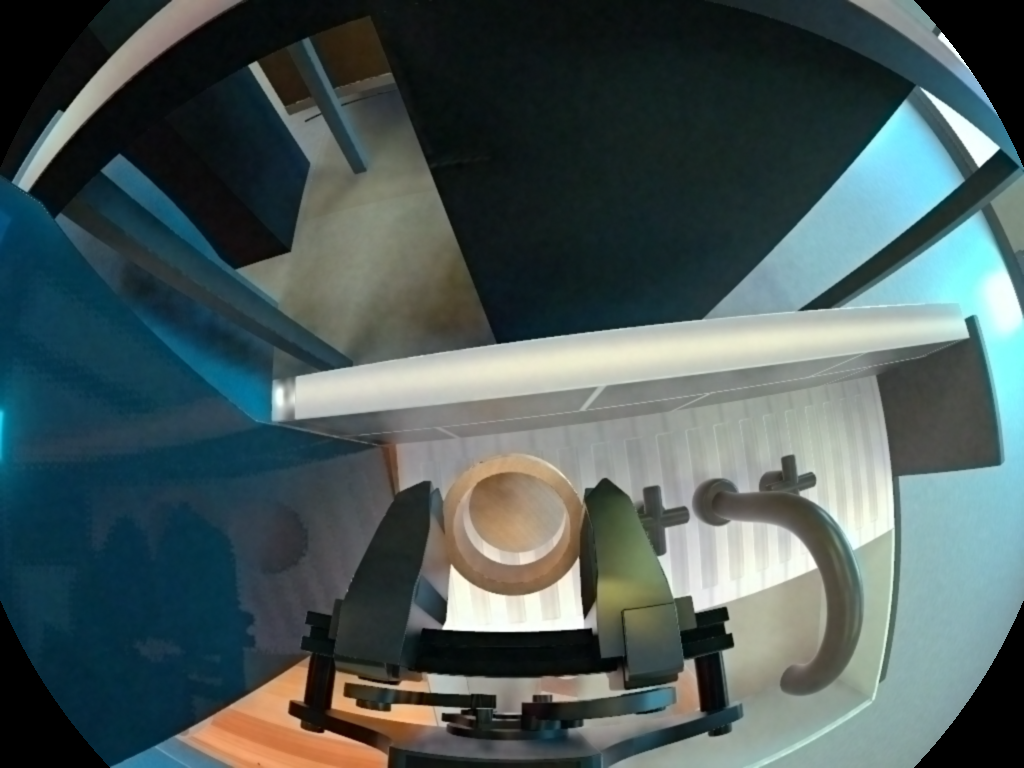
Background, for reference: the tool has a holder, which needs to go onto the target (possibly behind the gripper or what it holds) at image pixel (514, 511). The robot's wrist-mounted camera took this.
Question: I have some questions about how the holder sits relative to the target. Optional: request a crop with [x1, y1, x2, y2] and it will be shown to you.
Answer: [440, 440, 610, 610]
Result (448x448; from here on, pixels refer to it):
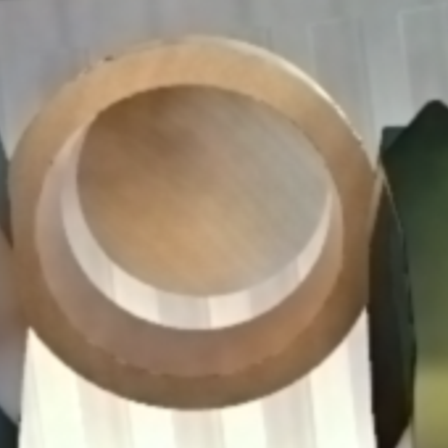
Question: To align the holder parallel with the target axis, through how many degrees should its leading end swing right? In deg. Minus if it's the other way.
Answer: 0
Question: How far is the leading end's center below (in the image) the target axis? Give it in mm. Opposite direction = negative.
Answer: -1.5
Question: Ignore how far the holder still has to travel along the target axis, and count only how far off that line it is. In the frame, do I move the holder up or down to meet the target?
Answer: down
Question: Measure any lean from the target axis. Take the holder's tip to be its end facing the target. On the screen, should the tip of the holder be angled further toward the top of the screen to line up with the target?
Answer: No
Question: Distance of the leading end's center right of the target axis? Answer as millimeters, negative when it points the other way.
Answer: 1.1
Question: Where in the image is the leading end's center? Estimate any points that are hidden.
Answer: (195, 204)
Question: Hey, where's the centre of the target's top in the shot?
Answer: (196, 189)
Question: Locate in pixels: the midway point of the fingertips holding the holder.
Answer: (185, 145)
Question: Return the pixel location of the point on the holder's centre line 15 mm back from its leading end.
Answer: (188, 235)
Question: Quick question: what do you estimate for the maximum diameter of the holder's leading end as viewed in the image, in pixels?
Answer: 341 px
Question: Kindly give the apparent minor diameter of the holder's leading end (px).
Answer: 324 px
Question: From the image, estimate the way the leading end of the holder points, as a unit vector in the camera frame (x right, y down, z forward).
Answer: [0.05, 0.12, 0.99]
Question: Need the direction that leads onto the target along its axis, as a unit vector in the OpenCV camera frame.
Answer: [0.04, 0.22, 0.97]
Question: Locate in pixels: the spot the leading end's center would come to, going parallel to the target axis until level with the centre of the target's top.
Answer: (203, 179)
